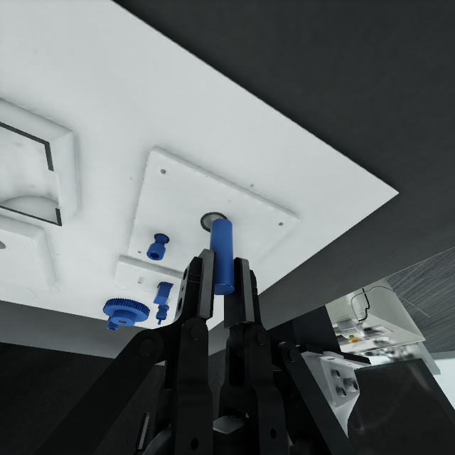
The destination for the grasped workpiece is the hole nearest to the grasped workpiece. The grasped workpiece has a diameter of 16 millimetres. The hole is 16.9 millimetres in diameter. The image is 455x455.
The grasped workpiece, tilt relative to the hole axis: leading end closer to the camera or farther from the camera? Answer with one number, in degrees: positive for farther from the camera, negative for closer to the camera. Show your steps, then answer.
If it were straight, the grasped workpiece would be seen about 43° from end-on
It's seen about 48° from end-on
Its tail end leans 48 - 43 = 5° farther from the camera, so its leading end points closer to the camera
Answer: -5
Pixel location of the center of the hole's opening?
(214, 223)
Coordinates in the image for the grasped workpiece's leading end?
(221, 225)
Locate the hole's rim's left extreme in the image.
(203, 221)
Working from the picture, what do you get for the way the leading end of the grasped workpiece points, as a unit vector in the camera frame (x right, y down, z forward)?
[0.00, -0.76, 0.65]
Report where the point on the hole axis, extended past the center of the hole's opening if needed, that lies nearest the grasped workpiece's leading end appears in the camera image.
(214, 226)
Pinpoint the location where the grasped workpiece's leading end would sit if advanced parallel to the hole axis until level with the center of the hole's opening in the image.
(222, 221)
